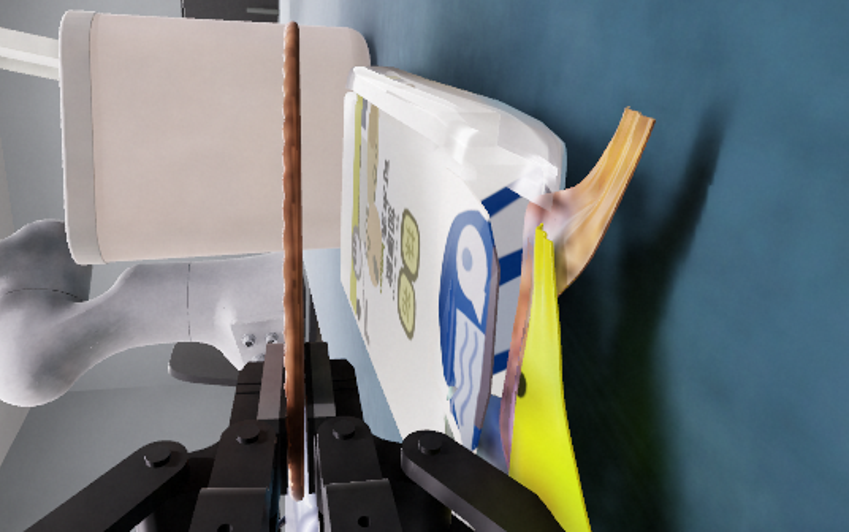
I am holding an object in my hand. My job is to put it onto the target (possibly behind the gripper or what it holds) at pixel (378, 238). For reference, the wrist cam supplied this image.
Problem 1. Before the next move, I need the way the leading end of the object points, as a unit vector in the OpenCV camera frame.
[1.00, -0.01, 0.09]
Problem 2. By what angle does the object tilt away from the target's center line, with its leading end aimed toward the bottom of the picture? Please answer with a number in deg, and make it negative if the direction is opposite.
+1
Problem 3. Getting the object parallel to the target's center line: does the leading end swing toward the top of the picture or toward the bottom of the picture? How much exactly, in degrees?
Up, 1 degree
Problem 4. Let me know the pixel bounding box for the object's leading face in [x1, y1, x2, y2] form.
[299, 22, 305, 498]
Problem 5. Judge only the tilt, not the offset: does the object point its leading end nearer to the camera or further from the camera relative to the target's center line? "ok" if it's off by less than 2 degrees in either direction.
Nearer
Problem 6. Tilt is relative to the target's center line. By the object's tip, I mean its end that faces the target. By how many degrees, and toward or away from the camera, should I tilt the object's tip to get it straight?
5 degrees, away from the camera.
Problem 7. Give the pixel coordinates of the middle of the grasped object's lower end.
(302, 256)
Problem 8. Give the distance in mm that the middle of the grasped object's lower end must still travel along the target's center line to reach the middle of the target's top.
26 mm
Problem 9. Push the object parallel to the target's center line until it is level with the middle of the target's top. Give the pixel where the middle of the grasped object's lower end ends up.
(374, 253)
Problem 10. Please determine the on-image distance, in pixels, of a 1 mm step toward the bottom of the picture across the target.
2.8
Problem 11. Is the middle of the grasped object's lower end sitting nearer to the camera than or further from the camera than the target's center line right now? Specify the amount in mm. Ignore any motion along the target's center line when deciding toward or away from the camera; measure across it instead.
Unclear from this view: probably between 1 mm nearer and 10 mm further. A closer look or another angle would help.
